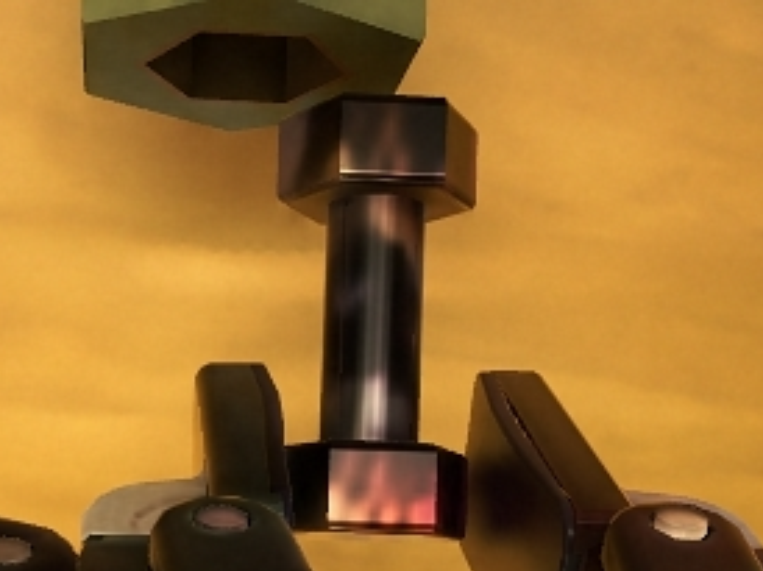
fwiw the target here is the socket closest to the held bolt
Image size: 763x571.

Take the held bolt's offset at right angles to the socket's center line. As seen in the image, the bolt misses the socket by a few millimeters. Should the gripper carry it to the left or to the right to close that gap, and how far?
To the left, 15.7 mm
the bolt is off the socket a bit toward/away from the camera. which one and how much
toward, 3.3 mm
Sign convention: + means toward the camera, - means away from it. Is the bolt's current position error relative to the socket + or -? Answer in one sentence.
The error is +.
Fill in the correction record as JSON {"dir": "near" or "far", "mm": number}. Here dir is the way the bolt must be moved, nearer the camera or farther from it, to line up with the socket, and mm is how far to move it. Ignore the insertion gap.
{"dir": "far", "mm": 3.3}
